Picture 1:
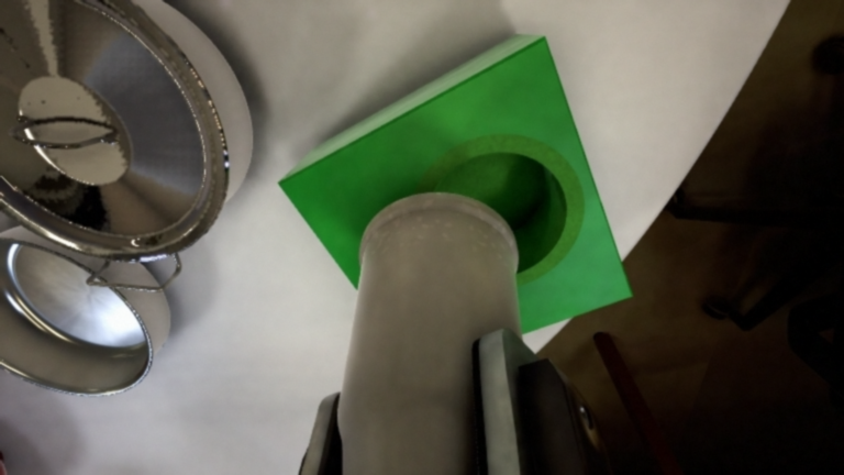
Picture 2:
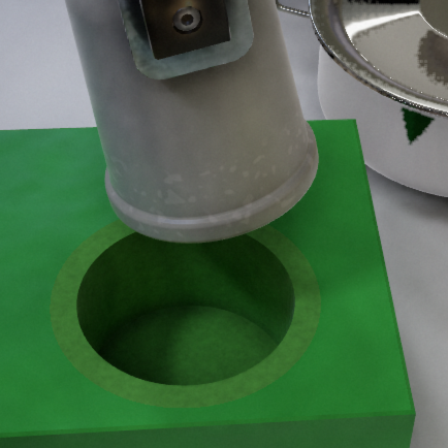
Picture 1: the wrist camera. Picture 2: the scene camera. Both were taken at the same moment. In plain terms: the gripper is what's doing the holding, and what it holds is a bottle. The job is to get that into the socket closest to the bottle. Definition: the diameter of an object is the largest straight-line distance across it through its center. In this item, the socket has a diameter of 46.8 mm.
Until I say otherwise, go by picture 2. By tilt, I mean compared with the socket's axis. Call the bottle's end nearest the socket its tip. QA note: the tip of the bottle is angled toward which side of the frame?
Right
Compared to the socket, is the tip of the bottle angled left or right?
Right.
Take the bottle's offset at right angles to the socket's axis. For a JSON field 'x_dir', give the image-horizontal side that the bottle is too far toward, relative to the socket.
right
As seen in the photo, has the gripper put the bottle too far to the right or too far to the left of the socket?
It has put it too far to the right.
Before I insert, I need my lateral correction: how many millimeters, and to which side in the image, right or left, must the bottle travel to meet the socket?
6.5 mm, left
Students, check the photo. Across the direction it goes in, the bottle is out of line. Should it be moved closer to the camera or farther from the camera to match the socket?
Closer
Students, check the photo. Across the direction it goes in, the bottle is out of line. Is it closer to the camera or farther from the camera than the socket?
Farther
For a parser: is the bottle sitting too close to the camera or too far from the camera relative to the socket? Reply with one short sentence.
It is too far from the camera.
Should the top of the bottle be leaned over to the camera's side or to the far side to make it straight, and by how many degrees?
To the camera's side, 6 degrees.
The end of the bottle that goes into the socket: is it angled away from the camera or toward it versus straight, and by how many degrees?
Toward the camera, 6°
